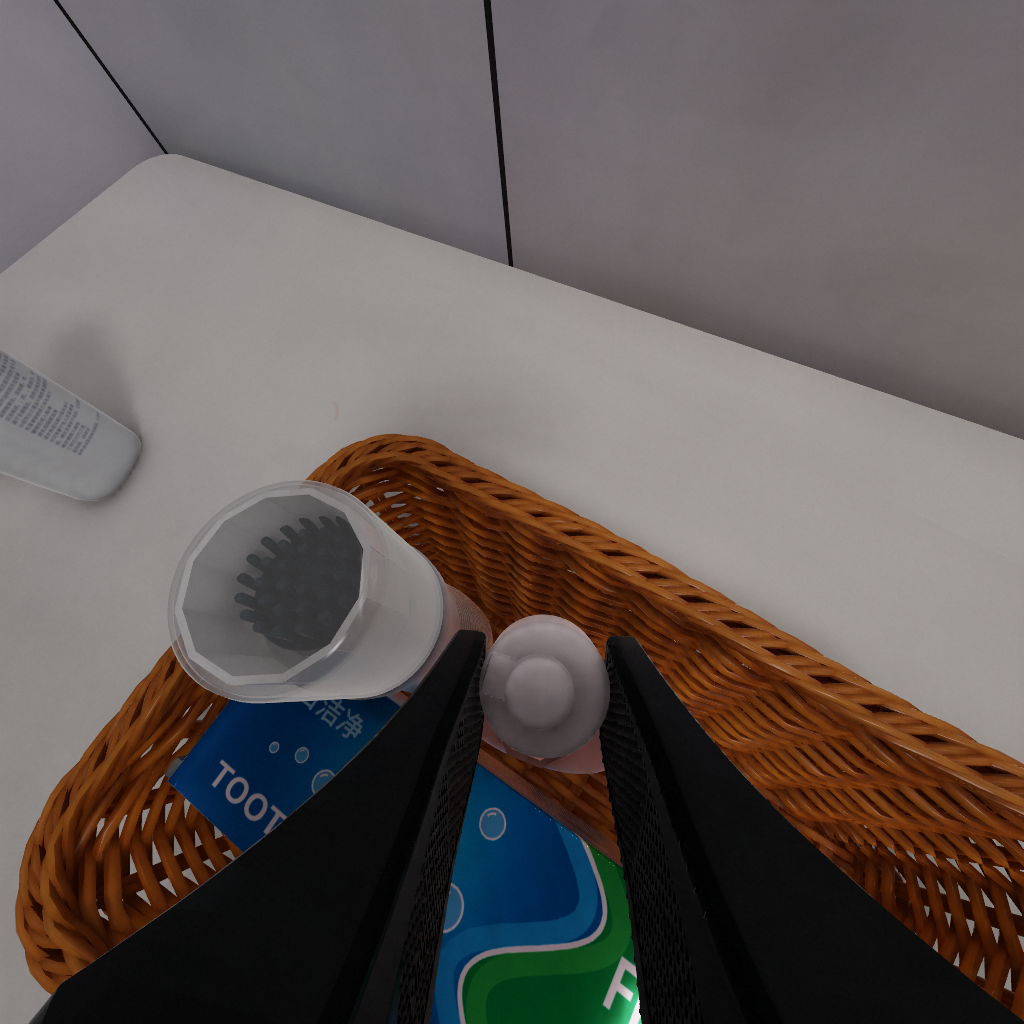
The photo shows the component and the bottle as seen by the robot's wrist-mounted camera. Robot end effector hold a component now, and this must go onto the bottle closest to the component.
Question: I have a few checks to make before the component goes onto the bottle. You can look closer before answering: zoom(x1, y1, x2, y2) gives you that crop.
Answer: zoom(390, 570, 660, 840)
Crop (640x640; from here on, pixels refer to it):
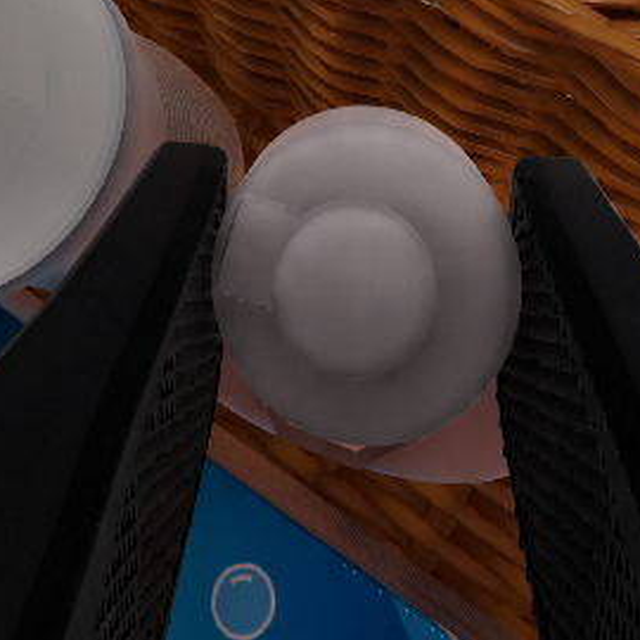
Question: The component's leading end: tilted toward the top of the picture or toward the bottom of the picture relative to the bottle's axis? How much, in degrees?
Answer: up, 14 deg
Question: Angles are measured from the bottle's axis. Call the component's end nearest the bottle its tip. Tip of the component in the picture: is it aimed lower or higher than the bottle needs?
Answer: higher
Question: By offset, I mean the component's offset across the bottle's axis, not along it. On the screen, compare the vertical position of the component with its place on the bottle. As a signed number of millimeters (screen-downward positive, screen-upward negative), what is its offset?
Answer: -9.7 mm
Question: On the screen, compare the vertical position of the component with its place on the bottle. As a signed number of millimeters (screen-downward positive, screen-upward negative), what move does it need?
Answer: +9.7 mm
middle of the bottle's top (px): (349, 350)
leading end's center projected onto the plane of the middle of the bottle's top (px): (365, 242)
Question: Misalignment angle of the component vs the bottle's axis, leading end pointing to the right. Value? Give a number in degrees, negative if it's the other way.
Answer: -1
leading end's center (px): (364, 240)
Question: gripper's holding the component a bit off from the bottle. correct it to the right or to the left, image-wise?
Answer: to the left
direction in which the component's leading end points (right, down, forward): [0.07, 0.13, 0.99]
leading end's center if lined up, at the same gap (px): (347, 354)
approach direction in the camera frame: [0.09, 0.37, 0.93]
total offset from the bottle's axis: 0.99 cm
